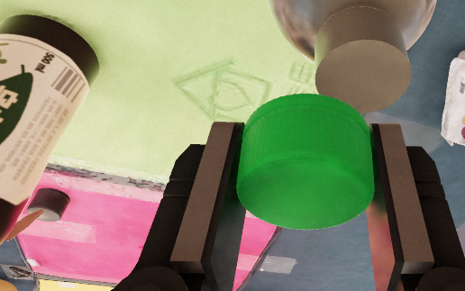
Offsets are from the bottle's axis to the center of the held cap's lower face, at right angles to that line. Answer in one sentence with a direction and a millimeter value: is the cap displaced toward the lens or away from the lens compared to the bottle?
It is displaced 2.8 mm away from the lens.
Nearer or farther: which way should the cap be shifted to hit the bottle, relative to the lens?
Nearer
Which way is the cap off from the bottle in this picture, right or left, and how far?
Left, 14.9 mm
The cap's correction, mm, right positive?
14.9 mm
